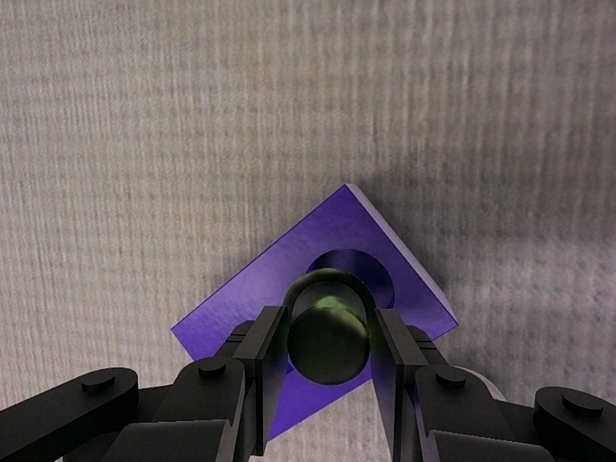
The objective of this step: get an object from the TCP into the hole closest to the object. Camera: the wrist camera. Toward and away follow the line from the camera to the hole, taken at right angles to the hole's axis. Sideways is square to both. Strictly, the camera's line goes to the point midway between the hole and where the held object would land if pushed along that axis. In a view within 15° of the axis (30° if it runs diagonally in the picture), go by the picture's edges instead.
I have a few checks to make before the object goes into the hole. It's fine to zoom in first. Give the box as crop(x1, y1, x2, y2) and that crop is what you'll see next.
crop(270, 250, 460, 440)
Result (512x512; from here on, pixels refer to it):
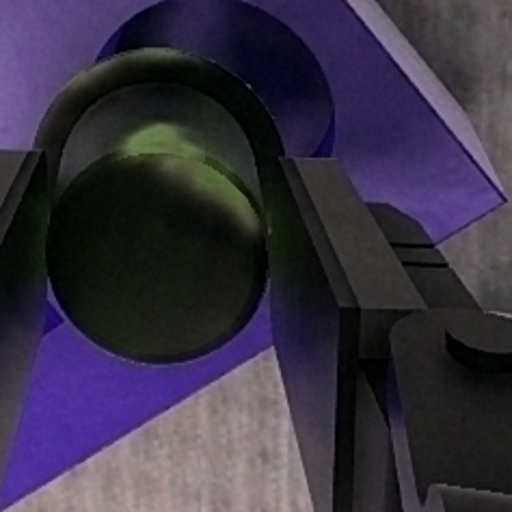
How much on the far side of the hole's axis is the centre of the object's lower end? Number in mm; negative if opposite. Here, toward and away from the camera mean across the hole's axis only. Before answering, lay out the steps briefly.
Leading end at (157, 173), hole at (205, 118)
Gap along the axis ≈ 13.1 mm
Pushed straight in, it lands at (173, 140)
Its miss has a component of 33.9 px to the far side
Scale that way ≈ 6.39 px/mm
Offset = 33.9 / 6.39 = 5.3 mm
Answer: 5.3
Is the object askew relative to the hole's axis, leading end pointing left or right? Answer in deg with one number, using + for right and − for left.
-8
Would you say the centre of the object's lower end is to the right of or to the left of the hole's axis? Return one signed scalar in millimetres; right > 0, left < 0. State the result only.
-2.9
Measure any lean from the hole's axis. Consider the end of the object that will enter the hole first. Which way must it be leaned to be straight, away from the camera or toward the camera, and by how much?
Toward the camera, 7°
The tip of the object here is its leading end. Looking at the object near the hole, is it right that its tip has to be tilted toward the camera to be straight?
Yes
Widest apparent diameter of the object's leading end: 256 px
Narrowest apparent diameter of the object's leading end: 247 px
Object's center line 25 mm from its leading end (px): (157, 248)
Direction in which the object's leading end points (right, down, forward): [0.06, -0.07, 1.00]
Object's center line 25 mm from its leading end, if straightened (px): (115, 258)
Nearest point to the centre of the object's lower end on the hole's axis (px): (192, 149)
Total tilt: 11 deg
